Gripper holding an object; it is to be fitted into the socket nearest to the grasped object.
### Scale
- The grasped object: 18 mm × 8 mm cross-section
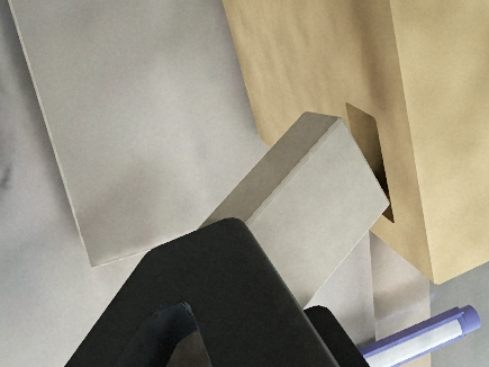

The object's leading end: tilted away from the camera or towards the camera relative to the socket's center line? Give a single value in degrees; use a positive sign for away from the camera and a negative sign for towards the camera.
7
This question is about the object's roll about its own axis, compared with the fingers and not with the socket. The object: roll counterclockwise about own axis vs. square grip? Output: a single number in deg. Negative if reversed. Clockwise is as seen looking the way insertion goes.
1
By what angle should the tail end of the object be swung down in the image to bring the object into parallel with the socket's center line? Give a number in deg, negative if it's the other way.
-24
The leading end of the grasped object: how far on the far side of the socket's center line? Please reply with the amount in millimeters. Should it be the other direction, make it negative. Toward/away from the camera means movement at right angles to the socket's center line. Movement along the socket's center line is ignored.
-12.6
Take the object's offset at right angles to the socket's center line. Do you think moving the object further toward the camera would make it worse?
Yes
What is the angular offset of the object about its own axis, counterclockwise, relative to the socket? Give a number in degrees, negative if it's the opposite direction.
0
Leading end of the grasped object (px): (349, 157)
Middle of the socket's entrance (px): (369, 163)
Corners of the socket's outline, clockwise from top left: (344, 101), (375, 117), (395, 224), (365, 201)
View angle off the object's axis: 65 deg
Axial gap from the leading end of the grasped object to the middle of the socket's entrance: 7.7 mm
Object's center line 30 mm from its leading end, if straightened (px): (163, 236)
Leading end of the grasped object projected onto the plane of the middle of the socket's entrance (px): (393, 138)
